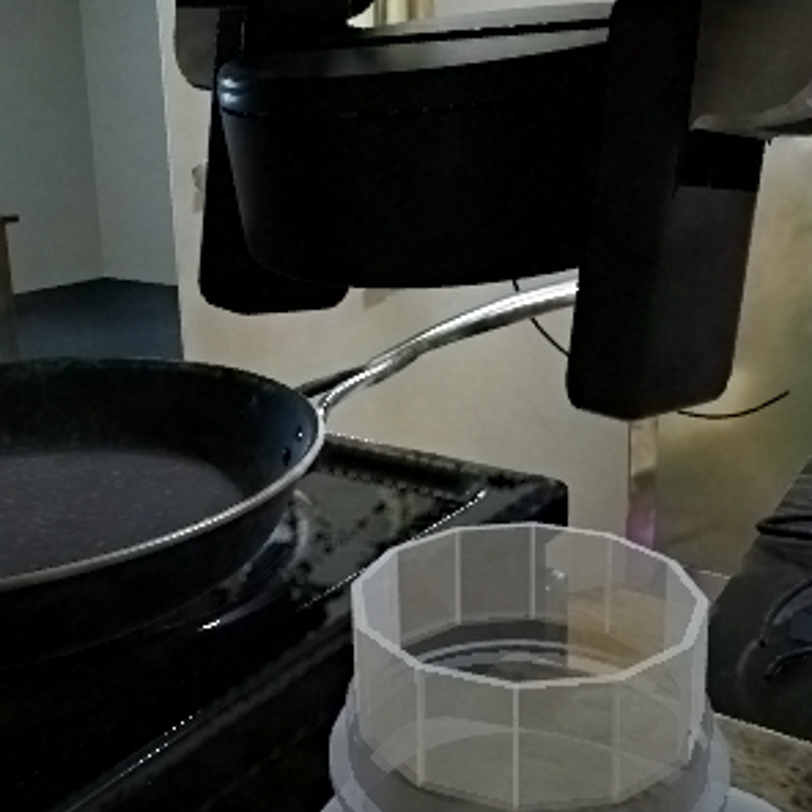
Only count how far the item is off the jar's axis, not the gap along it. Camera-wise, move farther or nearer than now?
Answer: Farther
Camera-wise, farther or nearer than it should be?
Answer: Nearer
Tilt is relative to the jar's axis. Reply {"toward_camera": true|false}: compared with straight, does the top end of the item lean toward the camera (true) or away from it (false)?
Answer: {"toward_camera": true}
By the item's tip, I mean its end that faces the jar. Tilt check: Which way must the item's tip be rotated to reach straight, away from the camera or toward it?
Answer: The tip must be rotated 9° toward the camera.
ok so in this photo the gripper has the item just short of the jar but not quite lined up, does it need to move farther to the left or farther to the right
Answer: farther to the right
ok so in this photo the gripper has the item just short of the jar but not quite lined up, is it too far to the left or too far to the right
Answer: too far to the left
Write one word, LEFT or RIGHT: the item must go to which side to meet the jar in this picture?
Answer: RIGHT
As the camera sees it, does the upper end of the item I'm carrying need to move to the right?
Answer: Yes
